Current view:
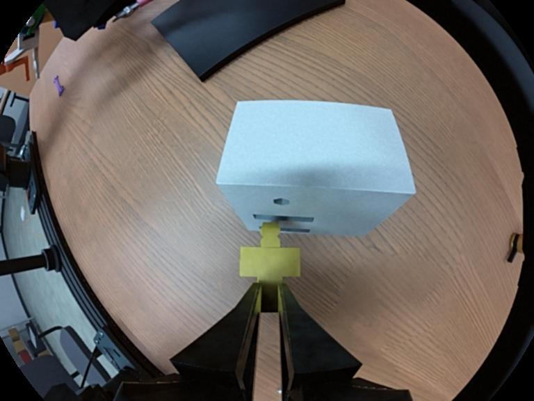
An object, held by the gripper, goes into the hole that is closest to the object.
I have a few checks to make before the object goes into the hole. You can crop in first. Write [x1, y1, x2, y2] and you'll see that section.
[190, 200, 330, 340]
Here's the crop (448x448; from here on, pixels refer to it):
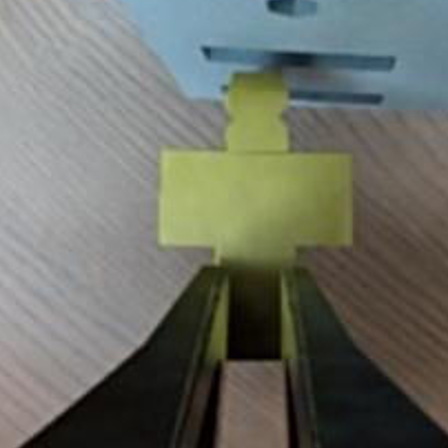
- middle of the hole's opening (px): (298, 59)
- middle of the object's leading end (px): (256, 73)
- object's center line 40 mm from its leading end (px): (254, 321)
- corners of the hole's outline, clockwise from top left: (199, 45), (396, 56), (391, 72), (207, 61)
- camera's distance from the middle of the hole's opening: 10.9 cm
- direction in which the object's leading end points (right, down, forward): [0.01, -0.94, 0.34]
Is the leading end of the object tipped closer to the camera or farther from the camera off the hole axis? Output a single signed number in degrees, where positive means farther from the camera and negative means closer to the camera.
-3
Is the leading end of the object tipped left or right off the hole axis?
left
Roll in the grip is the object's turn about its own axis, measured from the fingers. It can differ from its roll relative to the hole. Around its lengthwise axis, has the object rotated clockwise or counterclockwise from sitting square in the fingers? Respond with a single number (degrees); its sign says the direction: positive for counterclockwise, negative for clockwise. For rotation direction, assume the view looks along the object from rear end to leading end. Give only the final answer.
-7
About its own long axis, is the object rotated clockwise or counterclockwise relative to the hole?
clockwise
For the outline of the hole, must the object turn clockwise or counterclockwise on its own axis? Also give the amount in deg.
counterclockwise, 12 degrees
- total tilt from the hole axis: 6 degrees
